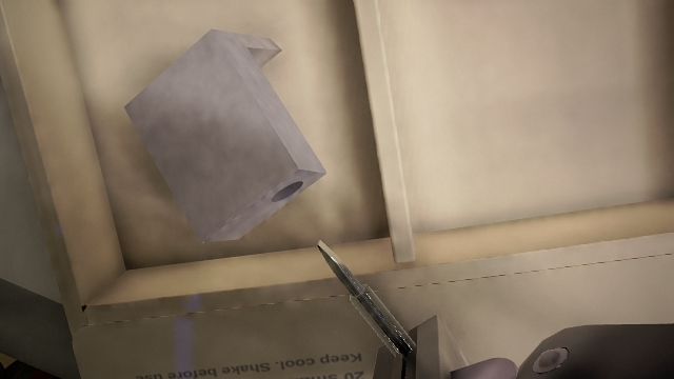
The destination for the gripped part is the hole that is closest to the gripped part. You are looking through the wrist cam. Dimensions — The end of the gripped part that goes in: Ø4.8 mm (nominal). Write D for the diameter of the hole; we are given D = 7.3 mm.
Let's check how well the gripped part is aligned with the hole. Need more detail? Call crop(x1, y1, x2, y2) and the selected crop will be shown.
crop(200, 139, 440, 379)
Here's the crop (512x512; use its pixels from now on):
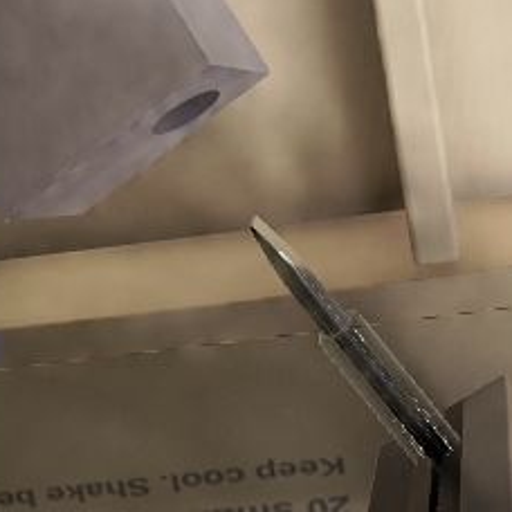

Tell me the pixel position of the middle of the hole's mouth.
(186, 112)

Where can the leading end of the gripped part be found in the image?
(252, 221)

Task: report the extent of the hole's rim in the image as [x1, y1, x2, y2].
[152, 90, 219, 134]

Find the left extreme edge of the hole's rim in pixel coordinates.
(152, 133)

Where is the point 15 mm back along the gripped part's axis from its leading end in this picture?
(349, 341)

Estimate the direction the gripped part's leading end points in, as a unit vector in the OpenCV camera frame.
[-0.60, -0.77, -0.22]

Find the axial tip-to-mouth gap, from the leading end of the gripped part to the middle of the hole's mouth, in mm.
12 mm

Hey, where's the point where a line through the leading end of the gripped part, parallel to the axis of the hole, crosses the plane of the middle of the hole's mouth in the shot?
(185, 112)

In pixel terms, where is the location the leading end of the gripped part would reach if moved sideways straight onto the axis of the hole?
(253, 221)

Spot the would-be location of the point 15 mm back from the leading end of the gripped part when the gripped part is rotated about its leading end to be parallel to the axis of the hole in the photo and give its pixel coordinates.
(340, 364)

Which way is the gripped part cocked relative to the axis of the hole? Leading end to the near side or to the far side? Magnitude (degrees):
Near side, 25 degrees

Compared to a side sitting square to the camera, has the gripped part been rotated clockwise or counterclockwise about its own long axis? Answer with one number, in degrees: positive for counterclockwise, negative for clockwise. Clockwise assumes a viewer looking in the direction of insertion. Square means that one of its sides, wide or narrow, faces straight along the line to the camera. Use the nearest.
+21

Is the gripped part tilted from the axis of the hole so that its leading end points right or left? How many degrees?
Left, 7 degrees
